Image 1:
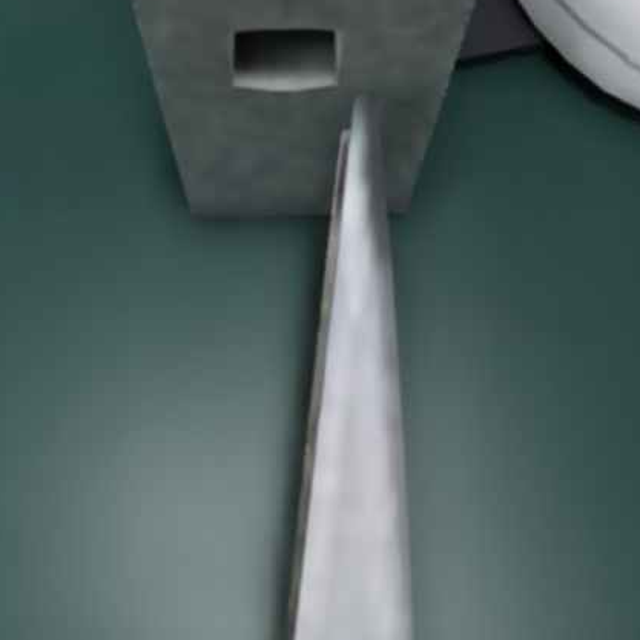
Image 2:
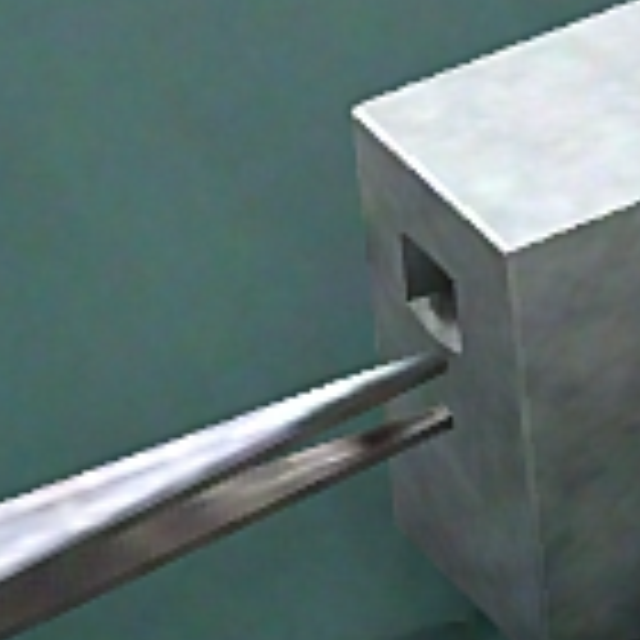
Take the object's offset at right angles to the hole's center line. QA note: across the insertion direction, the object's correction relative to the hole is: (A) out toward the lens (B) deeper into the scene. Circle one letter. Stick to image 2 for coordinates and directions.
B

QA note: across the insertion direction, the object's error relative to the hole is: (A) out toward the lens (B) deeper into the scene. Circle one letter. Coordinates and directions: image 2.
A

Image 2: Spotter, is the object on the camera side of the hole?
Yes

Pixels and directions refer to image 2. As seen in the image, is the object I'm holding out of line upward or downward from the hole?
downward

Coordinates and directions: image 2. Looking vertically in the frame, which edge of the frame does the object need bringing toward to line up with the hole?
The top edge

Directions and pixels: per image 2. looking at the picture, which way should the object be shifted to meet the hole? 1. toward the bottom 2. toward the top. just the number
2

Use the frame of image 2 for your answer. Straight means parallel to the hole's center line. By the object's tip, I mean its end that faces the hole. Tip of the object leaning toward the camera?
Yes
